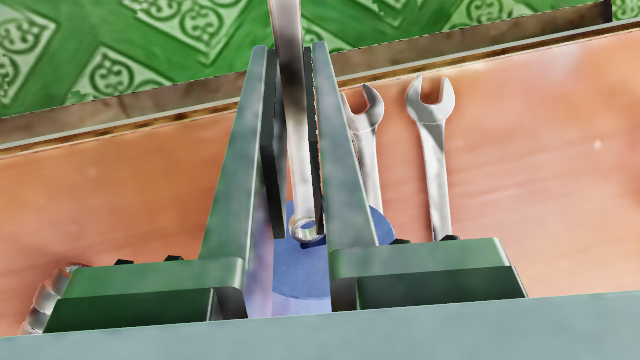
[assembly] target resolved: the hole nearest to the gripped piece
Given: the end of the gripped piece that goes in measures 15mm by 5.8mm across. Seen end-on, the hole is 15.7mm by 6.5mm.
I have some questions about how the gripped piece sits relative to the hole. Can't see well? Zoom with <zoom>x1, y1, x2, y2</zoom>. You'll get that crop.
<zoom>240, 70, 430, 260</zoom>
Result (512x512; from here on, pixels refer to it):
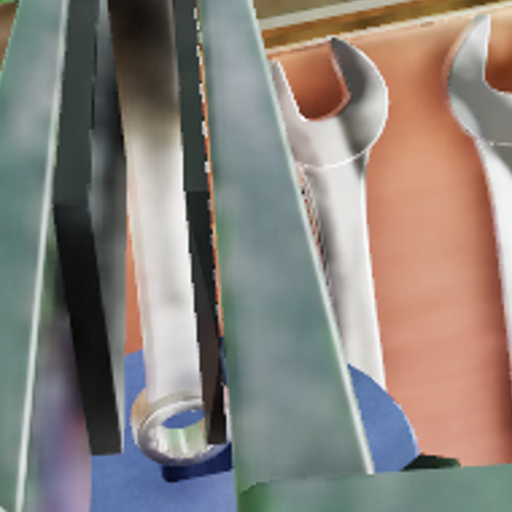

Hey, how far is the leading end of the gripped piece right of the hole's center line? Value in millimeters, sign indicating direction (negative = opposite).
-4

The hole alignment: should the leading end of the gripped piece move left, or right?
right

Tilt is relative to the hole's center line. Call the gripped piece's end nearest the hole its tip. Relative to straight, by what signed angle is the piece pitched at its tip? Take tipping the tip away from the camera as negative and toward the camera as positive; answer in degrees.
-7.3°

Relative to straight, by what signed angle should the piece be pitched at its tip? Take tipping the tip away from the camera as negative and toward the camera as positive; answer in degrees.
+7.3°

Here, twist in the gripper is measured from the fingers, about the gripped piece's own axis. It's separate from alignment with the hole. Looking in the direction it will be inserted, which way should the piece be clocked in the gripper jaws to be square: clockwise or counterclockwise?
Clockwise

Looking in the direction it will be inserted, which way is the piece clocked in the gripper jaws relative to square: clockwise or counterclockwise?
Counterclockwise

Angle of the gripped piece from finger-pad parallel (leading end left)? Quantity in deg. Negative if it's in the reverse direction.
-0.4

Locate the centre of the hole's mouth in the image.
(212, 458)

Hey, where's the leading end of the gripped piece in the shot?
(187, 454)

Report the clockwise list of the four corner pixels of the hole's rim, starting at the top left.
(156, 455), (258, 434), (269, 462), (164, 484)

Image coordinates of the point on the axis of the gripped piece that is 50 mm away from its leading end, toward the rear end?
(156, 188)

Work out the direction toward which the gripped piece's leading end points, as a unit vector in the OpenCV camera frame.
[0.06, 0.73, 0.68]

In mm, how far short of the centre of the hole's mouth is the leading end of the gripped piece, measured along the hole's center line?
2 mm

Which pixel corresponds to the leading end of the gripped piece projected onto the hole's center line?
(211, 450)

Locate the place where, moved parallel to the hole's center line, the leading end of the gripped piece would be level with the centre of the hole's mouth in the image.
(189, 462)
